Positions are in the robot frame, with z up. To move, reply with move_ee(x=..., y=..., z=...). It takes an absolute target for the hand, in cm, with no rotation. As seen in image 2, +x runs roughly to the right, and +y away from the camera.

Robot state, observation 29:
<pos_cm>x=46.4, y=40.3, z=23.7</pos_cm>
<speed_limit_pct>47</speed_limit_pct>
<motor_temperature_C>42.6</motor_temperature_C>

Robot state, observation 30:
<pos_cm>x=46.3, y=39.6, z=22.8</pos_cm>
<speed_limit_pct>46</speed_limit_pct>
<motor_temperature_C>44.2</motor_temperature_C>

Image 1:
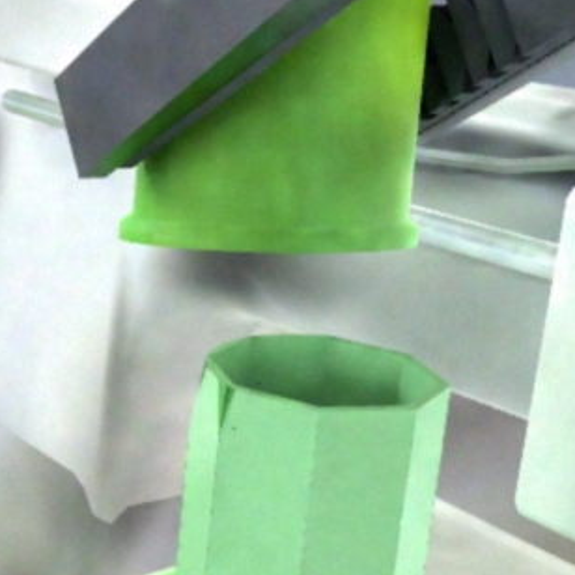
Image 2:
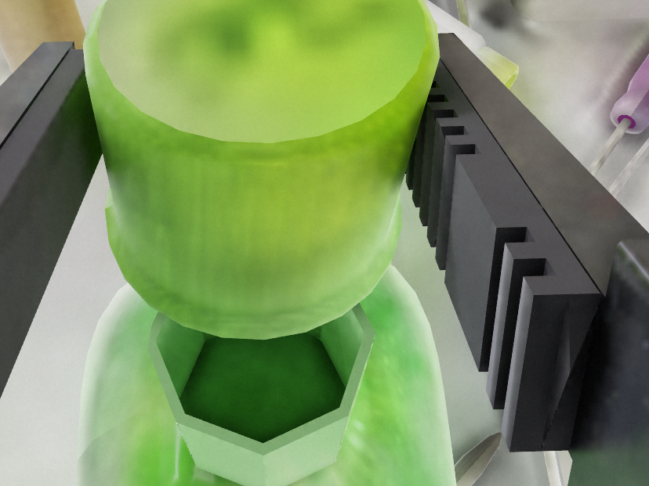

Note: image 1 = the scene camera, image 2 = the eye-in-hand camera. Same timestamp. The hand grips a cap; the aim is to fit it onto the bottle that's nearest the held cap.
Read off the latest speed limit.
46%

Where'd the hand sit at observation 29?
x=46.4, y=40.3, z=23.7

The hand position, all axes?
x=46.3, y=39.6, z=22.8
